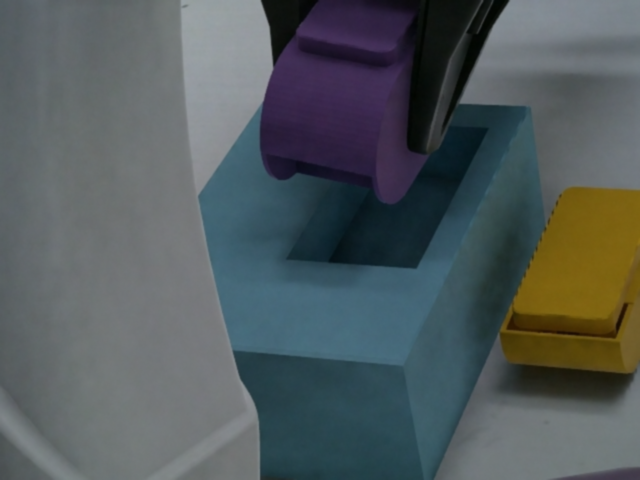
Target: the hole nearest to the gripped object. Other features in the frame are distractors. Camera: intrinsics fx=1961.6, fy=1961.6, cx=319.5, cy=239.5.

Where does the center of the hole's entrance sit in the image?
(390, 191)
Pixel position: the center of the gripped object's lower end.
(370, 149)
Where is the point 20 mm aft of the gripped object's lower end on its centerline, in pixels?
(366, 88)
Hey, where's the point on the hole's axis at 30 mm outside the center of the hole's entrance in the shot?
(374, 95)
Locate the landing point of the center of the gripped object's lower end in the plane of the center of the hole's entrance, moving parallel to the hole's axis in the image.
(377, 189)
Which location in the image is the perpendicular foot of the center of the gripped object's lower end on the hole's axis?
(383, 151)
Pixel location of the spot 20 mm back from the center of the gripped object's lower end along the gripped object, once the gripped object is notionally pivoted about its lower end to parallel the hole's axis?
(358, 84)
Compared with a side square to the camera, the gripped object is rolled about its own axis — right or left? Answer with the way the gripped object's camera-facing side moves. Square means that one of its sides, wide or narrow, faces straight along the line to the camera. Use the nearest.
Left
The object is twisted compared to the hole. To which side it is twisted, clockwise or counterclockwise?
Clockwise
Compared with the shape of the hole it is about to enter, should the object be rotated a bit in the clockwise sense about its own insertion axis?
No
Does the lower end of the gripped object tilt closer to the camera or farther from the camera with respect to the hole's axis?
Farther
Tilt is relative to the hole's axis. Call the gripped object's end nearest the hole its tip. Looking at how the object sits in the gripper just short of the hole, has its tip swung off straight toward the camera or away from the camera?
Its tip has swung 7° away from the camera.
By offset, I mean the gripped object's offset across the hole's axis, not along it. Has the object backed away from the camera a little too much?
Yes
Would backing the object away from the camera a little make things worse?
Yes
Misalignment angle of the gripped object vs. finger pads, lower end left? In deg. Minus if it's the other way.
0
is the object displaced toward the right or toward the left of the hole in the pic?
toward the left
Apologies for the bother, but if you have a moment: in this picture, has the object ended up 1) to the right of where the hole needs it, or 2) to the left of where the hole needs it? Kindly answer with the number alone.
2
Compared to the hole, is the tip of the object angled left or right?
Left.
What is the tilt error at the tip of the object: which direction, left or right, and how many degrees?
Left, 5°
